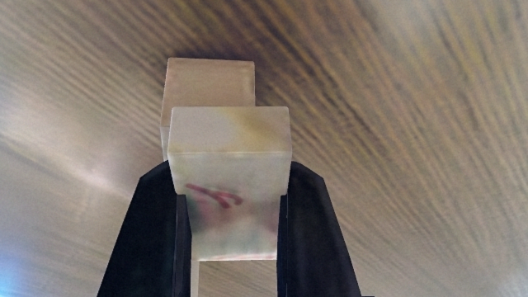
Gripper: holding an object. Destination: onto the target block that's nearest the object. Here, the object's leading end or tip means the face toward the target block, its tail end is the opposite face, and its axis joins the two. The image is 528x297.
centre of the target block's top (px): (207,155)
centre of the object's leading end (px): (232,172)
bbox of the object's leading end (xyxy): [171, 104, 288, 220]
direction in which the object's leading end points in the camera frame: [-0.04, -0.80, 0.60]
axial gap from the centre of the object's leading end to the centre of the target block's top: 10 mm
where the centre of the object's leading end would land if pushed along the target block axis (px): (233,145)
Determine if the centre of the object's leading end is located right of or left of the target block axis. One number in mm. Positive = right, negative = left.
8
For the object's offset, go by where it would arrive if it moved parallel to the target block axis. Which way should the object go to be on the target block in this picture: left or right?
left
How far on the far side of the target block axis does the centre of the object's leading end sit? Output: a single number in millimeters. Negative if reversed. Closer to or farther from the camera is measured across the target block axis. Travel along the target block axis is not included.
-6
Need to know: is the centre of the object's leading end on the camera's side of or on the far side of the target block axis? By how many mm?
camera's side, 6 mm
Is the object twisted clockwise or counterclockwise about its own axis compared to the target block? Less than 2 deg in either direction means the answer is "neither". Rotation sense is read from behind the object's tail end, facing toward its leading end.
counterclockwise
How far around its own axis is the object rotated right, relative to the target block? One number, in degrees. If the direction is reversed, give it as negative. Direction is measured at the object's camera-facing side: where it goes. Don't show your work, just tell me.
-4
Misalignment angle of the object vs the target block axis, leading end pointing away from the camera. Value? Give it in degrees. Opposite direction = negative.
1
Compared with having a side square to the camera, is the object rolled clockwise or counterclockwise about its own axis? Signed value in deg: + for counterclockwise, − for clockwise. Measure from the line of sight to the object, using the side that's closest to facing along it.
1
